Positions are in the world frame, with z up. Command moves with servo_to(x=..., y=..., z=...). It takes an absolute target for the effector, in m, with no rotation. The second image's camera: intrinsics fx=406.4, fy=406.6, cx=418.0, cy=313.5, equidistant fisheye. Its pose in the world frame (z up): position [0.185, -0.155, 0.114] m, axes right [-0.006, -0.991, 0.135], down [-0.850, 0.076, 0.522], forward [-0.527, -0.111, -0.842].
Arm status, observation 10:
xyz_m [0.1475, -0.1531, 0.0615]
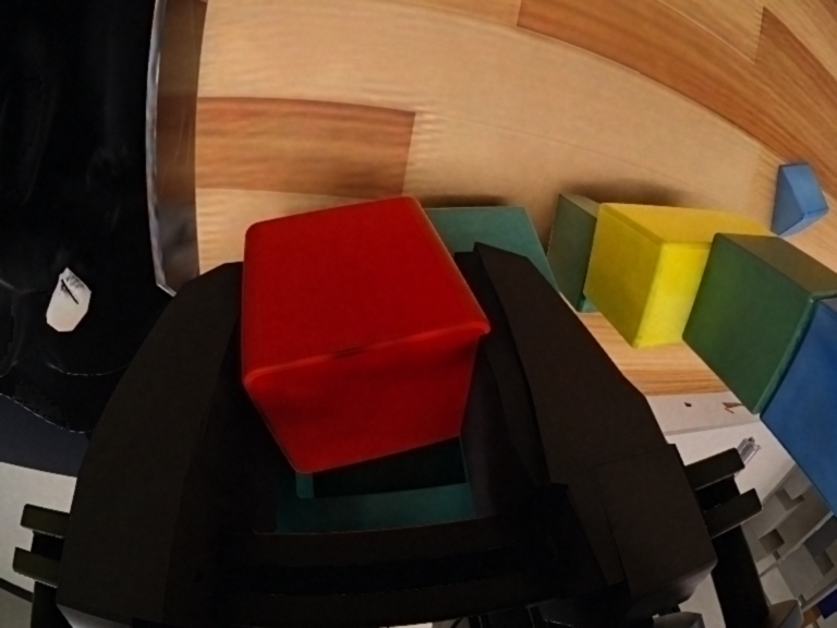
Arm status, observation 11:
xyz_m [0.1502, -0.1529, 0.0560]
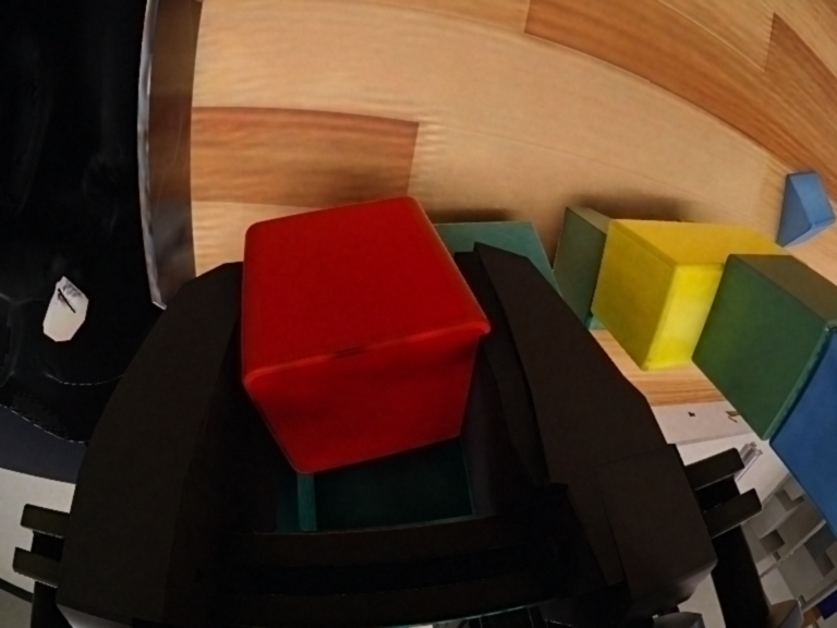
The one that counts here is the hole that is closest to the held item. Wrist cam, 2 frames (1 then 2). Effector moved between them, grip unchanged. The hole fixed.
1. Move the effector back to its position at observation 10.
servo_to(x=0.1475, y=-0.1531, z=0.0615)
